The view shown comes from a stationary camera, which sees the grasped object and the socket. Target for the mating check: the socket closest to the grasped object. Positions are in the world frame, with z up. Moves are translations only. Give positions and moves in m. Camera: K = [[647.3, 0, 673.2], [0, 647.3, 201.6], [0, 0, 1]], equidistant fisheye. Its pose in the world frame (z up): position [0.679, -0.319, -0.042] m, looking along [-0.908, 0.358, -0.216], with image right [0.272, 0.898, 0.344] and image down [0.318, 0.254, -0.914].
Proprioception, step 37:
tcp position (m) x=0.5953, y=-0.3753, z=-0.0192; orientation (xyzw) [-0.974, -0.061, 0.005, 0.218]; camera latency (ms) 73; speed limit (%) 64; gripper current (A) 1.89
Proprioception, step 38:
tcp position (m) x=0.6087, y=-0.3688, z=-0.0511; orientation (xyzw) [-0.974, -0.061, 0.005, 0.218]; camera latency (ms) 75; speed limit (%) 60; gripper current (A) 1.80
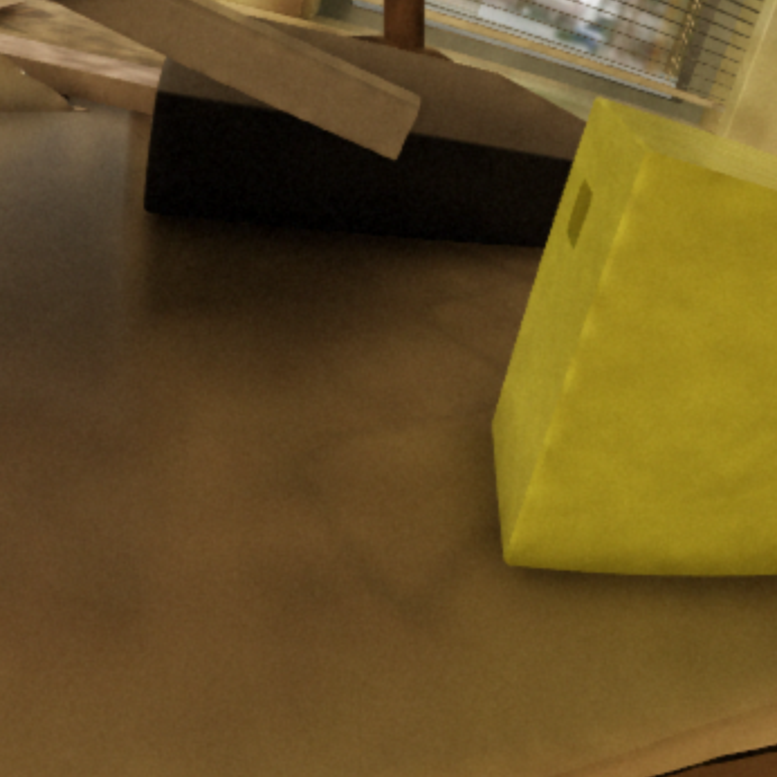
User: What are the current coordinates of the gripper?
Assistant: x=0.6087, y=-0.3688, z=-0.0511
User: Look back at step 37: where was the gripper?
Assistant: x=0.5953, y=-0.3753, z=-0.0192
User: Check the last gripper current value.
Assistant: 1.80 A
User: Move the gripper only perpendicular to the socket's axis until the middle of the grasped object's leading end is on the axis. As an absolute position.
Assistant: x=0.6093, y=-0.3688, z=-0.0555
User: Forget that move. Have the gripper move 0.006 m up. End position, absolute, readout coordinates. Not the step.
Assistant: x=0.6087, y=-0.3688, z=-0.0451
